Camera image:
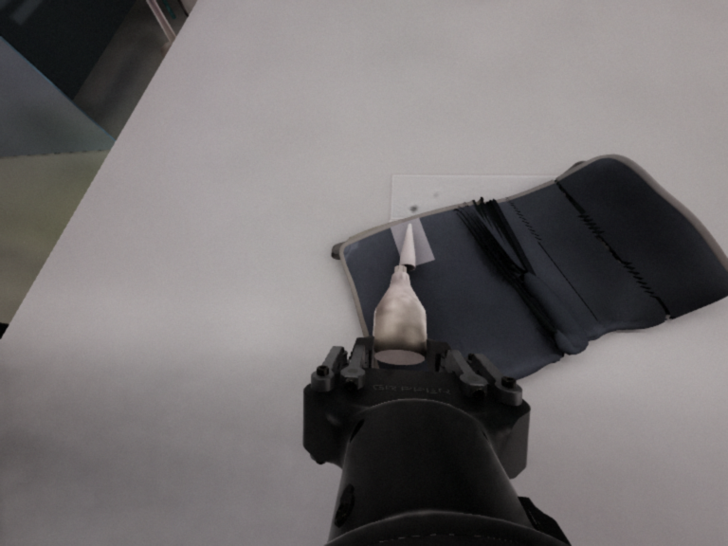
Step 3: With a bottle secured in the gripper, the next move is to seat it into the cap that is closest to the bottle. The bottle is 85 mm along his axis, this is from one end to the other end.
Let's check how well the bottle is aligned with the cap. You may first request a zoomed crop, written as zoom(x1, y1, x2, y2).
zoom(360, 230, 460, 330)
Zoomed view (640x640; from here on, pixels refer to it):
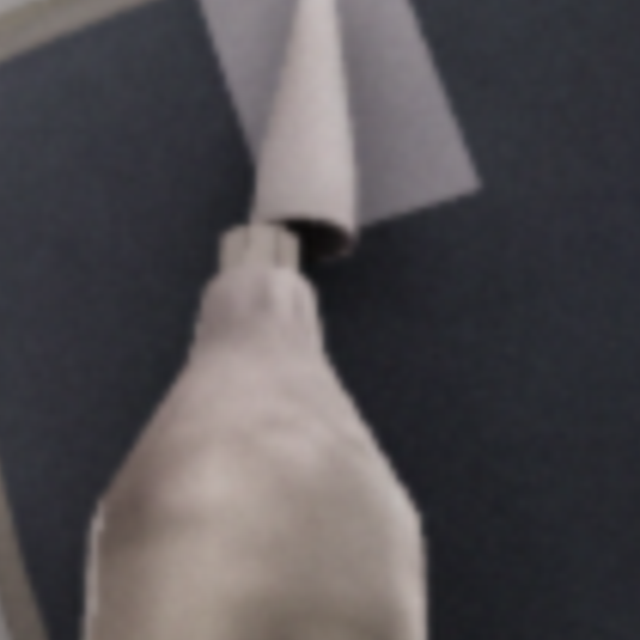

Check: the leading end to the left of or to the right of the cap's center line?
Left

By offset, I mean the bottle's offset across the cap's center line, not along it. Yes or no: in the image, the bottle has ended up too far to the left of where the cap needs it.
Yes

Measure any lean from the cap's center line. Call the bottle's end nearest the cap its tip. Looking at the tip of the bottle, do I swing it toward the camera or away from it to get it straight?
Toward

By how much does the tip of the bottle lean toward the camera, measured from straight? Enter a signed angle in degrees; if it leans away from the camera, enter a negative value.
-8°

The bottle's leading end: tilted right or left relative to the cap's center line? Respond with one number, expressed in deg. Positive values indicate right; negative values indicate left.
-3

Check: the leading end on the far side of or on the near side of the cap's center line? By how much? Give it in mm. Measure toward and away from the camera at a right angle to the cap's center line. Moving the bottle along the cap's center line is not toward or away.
Near side, 2 mm

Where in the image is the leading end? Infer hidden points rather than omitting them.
(259, 245)

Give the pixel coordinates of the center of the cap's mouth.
(302, 240)

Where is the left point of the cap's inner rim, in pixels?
(257, 237)

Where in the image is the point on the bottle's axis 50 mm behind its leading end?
(255, 554)

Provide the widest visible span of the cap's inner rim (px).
90 px

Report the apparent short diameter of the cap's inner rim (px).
41 px

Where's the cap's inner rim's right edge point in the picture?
(347, 242)

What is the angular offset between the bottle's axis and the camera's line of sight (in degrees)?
55°

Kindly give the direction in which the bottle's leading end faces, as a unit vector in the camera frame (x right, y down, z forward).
[0.09, -0.83, 0.55]

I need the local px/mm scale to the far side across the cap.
3.0

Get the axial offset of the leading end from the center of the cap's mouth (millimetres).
3 mm

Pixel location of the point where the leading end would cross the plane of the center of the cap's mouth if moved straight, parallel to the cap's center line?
(261, 230)
